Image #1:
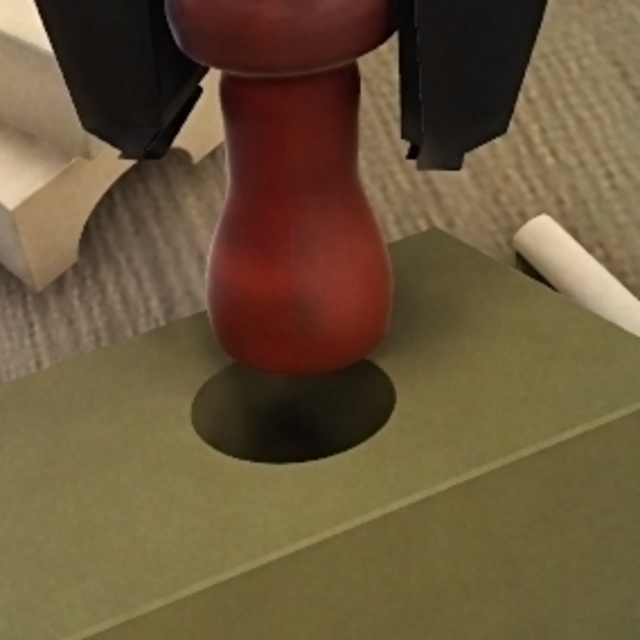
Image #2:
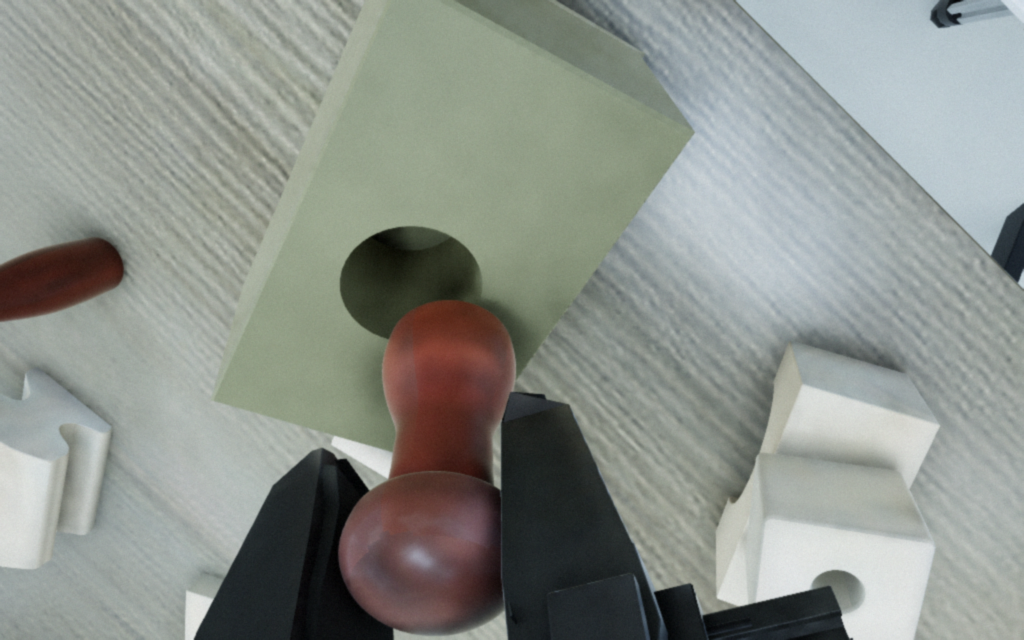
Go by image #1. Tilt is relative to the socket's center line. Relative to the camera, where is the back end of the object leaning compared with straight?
Toward the camera
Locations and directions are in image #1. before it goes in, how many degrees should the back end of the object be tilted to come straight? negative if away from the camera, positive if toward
-3°
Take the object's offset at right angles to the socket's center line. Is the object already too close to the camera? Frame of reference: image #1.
No
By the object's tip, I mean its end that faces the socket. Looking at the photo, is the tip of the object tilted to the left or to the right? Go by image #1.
To the left.
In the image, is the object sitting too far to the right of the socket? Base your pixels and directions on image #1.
Yes
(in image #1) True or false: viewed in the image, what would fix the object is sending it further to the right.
False
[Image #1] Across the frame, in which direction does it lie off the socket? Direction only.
right
